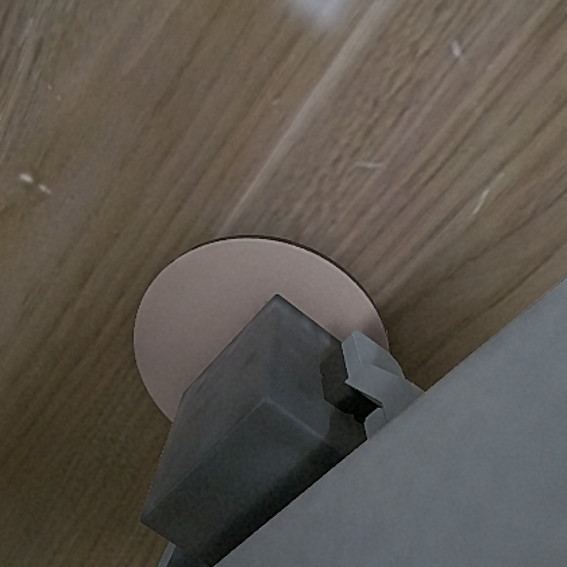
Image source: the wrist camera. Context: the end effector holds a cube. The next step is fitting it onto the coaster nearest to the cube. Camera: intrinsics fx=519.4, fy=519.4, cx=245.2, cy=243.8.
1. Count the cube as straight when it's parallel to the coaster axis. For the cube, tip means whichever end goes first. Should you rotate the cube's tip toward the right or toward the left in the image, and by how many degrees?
Toward the right, 5°

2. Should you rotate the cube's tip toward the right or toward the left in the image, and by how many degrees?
Toward the right, 5°

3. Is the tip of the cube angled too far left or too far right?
Too far left

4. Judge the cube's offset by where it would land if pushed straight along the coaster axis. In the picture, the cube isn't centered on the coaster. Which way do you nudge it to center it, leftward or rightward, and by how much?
Leftward, 14 mm

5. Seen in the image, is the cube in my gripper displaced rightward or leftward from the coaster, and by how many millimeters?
Rightward, 14 mm

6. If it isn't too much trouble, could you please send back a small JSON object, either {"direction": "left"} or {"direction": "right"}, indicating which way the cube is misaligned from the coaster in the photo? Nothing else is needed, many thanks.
{"direction": "right"}

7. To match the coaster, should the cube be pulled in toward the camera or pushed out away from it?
Pushed out

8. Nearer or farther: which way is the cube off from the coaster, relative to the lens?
Nearer

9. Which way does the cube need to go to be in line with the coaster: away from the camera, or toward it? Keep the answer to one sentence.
It needs to go away from the camera.
